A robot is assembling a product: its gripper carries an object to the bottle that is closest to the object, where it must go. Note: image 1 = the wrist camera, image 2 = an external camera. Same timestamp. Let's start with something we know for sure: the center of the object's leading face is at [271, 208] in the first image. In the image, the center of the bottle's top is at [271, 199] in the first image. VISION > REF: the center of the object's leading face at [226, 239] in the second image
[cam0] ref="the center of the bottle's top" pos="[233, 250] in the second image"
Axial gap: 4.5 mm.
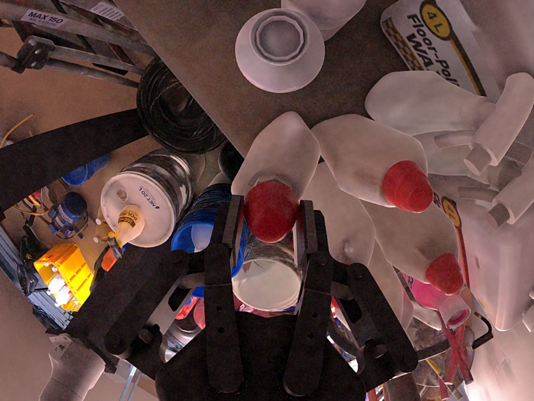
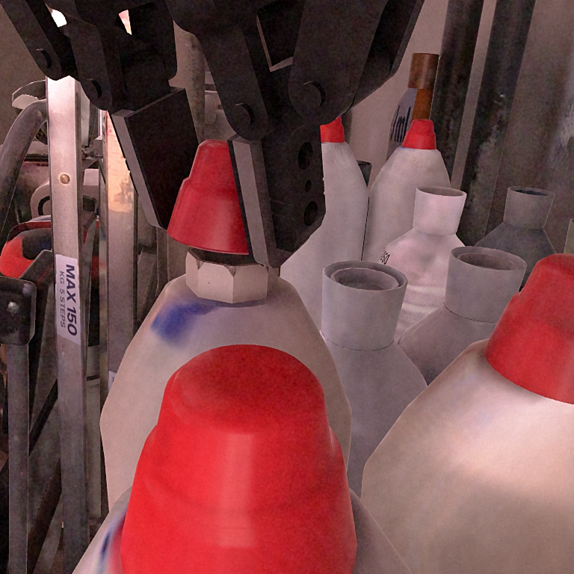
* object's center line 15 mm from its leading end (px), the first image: [270, 217]
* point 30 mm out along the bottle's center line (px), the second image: [236, 151]
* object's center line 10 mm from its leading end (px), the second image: [229, 206]
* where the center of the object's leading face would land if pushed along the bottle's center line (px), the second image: [226, 253]
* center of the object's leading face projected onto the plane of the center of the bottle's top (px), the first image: [271, 205]
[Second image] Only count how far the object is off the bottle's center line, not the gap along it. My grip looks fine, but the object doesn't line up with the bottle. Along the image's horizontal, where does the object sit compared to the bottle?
To the left of it.
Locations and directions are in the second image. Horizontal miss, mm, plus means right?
-2.2 mm
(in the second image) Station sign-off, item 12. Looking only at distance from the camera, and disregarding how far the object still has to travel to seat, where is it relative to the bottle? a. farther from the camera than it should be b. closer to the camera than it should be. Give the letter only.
b
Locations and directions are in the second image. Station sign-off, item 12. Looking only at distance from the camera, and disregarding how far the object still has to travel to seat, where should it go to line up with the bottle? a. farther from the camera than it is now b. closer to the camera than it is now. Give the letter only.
a
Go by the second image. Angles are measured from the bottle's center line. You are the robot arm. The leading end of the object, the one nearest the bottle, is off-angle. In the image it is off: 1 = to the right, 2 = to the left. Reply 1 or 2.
2
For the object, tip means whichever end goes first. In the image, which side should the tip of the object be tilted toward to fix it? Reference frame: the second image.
Right
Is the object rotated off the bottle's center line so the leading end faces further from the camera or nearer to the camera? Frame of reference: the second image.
nearer
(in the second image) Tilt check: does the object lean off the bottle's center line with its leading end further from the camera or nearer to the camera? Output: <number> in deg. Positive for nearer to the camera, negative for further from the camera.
4
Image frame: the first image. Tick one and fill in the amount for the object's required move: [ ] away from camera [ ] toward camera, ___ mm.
Toward camera, 3.7 mm
